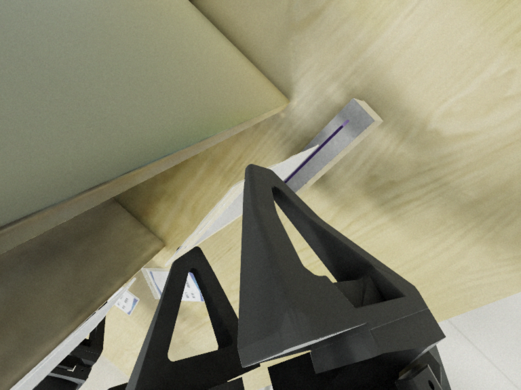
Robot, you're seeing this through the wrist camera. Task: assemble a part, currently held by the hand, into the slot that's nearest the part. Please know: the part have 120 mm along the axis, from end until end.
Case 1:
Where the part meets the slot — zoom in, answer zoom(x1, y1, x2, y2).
zoom(120, 20, 410, 310)
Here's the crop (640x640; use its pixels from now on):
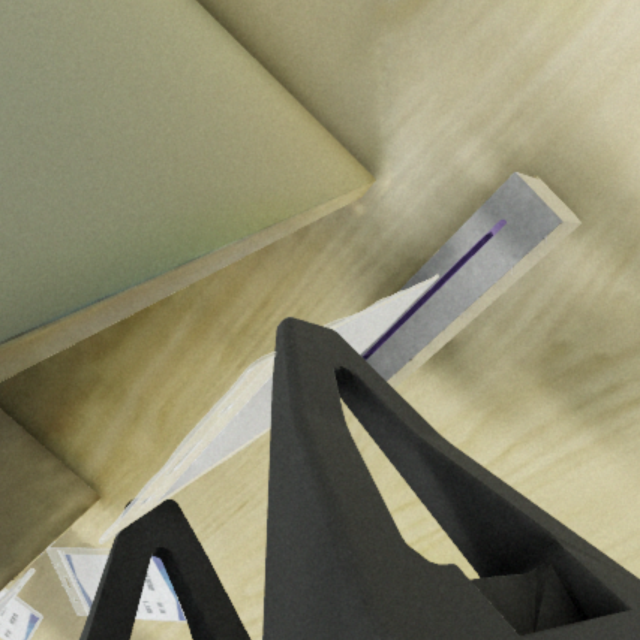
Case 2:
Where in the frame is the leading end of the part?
[373, 341]
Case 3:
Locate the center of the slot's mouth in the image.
[421, 301]
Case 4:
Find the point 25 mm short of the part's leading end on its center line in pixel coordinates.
[346, 357]
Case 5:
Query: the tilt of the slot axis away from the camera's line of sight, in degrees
23
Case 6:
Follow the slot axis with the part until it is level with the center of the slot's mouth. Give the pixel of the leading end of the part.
[401, 331]
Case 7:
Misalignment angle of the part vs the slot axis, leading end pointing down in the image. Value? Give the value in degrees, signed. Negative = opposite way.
-6
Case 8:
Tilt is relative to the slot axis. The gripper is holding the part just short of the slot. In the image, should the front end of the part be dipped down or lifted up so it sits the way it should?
down
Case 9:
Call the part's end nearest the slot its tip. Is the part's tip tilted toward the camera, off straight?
No.
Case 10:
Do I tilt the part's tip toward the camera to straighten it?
Yes.
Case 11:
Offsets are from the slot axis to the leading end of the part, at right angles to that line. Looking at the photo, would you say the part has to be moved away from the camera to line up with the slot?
No
